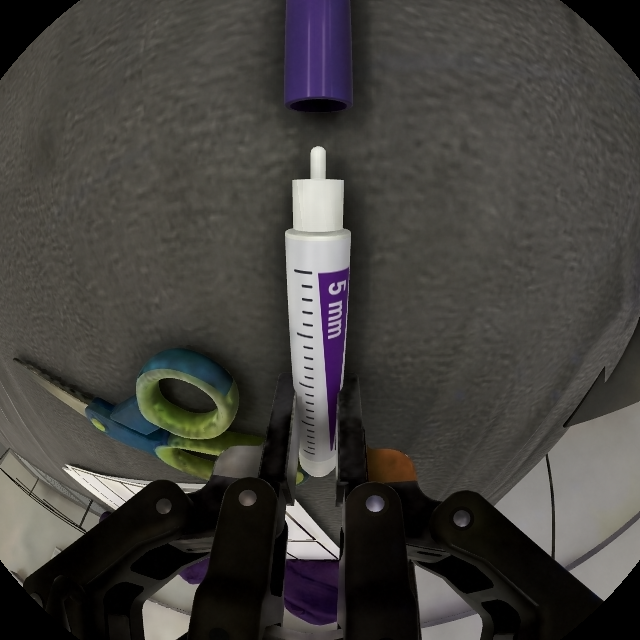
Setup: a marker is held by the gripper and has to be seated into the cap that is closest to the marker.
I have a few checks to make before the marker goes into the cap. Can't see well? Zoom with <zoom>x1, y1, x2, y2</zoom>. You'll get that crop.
<zoom>210, 80, 460, 330</zoom>
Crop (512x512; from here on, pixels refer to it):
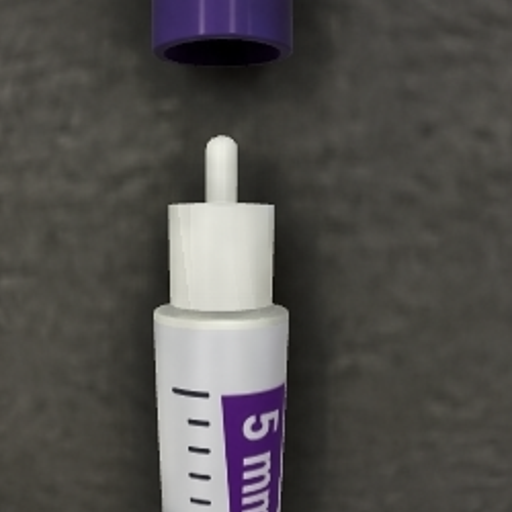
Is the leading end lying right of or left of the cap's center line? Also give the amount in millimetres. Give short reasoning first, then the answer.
Leading end at (221, 135), cap at (222, 53)
Gap along the axis ≈ 10.0 mm
Pushed straight in, it lands at (221, 50)
Its miss has a component of 0.7 px left
Scale that way ≈ 9.39 px/mm
Offset = 0.7 / 9.39 = 0.1 mm
=> Left, 0.1 mm
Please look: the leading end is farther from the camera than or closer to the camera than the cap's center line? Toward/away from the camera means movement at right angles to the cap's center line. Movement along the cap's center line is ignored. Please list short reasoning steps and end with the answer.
Leading end at (221, 135), cap at (222, 53)
Gap along the axis ≈ 10.0 mm
Pushed straight in, it lands at (221, 50)
Its miss has a component of 3.2 px closer to the camera
Scale that way ≈ 2.14 px/mm
Offset = 3.2 / 2.14 = 1.5 mm
=> Closer
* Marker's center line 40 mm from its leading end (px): (221, 471)
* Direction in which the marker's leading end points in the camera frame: [0.00, -0.88, -0.47]
